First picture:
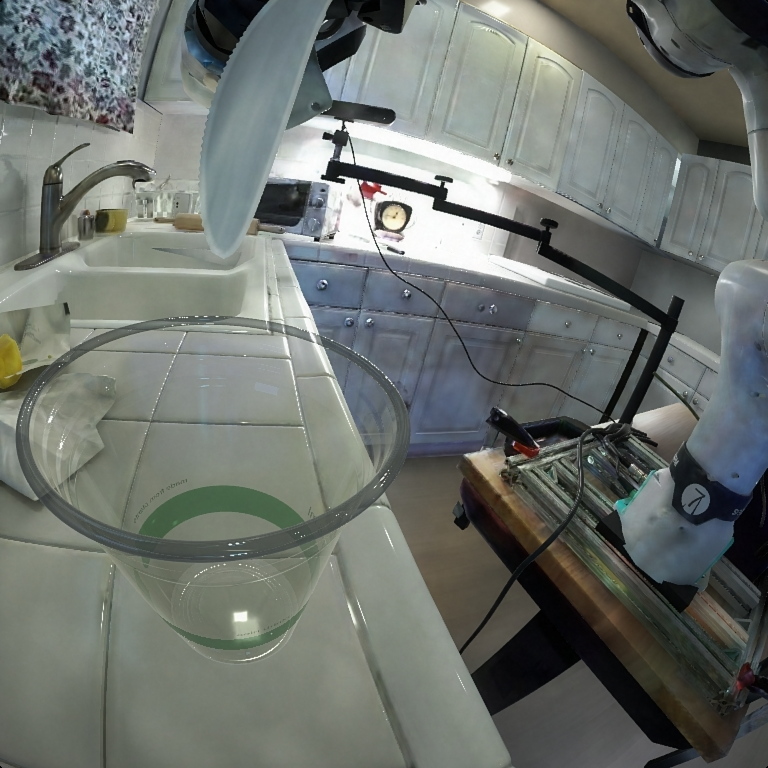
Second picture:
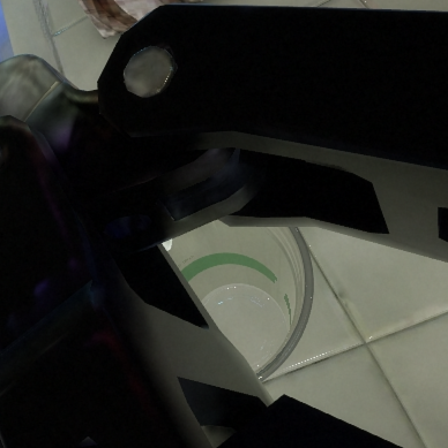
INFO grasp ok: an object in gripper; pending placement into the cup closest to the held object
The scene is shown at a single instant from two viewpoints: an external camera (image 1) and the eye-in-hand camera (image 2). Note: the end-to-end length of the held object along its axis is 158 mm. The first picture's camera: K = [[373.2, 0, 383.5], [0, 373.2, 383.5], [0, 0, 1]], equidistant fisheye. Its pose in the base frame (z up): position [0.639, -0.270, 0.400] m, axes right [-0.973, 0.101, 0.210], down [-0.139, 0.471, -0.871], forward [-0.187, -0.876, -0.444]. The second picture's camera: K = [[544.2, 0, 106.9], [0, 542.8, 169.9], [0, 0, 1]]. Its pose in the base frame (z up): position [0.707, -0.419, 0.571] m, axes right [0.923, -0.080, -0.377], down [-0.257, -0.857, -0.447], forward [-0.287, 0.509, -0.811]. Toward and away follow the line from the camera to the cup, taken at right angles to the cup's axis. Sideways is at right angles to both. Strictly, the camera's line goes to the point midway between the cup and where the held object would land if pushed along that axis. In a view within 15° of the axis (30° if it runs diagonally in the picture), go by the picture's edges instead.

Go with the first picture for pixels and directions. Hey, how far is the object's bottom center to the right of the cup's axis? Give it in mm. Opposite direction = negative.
0.9

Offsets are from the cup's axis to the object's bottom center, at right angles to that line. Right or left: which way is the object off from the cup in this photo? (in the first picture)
It's off to the right.

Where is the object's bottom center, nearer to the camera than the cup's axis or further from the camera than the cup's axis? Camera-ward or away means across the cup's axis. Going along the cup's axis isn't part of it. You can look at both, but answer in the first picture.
Nearer

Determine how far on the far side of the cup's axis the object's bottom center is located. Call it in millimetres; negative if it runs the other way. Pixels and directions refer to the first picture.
-2.2

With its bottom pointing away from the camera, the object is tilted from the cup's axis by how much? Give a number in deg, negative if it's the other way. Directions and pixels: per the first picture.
-5

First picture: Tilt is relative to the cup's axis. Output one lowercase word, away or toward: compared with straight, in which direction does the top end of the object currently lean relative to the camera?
away

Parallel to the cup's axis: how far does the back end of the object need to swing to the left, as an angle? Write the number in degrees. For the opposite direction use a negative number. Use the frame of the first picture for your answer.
7

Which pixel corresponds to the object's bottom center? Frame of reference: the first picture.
(220, 257)

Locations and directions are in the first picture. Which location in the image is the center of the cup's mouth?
(211, 381)

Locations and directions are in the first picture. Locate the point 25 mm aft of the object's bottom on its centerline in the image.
(252, 137)

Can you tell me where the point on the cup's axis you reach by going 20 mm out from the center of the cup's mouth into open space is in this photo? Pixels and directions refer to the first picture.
(213, 298)

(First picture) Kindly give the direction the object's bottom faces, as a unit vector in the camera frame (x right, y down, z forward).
[-0.28, 0.90, 0.33]

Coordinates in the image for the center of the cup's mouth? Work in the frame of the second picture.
(191, 277)

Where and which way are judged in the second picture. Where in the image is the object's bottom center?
(166, 250)

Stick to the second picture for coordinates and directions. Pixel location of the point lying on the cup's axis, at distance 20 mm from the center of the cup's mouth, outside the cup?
(177, 262)

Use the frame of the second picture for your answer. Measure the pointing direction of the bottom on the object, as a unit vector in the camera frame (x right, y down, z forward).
[0.44, 0.33, 0.84]

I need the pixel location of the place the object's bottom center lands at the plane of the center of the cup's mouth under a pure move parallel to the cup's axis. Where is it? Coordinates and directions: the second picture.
(186, 273)

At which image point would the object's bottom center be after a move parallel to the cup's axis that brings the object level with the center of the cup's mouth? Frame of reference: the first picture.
(215, 386)
